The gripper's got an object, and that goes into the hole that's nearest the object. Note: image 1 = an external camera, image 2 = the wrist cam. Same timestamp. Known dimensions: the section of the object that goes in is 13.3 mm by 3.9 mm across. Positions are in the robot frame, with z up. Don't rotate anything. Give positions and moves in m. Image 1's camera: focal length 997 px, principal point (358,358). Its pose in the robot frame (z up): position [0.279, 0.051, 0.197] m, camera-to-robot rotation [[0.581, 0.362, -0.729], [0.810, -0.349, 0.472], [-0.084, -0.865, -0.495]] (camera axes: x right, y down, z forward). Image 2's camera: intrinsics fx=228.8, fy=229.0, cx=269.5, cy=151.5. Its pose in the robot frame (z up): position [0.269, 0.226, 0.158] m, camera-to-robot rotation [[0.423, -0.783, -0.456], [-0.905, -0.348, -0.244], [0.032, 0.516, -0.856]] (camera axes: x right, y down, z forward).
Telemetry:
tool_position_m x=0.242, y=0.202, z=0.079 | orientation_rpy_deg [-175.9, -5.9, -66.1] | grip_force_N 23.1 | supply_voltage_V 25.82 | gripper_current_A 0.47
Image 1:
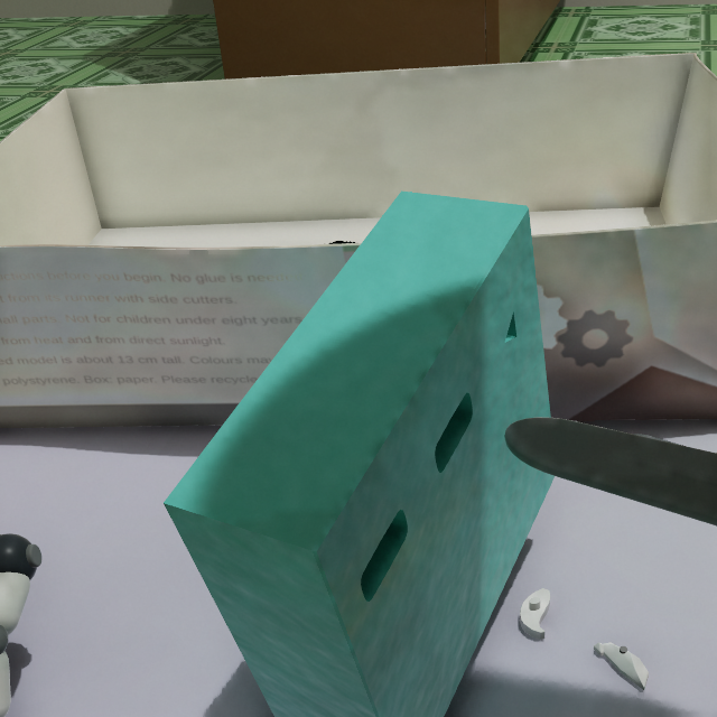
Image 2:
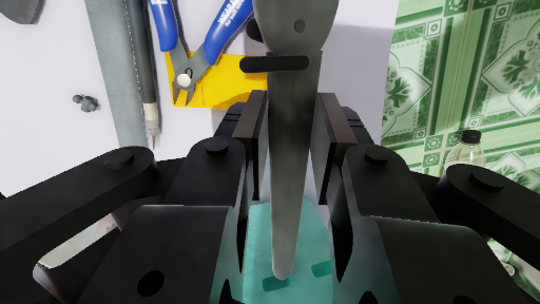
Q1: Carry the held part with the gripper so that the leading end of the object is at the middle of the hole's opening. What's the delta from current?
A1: x=-0.013, y=-0.003, z=-0.005
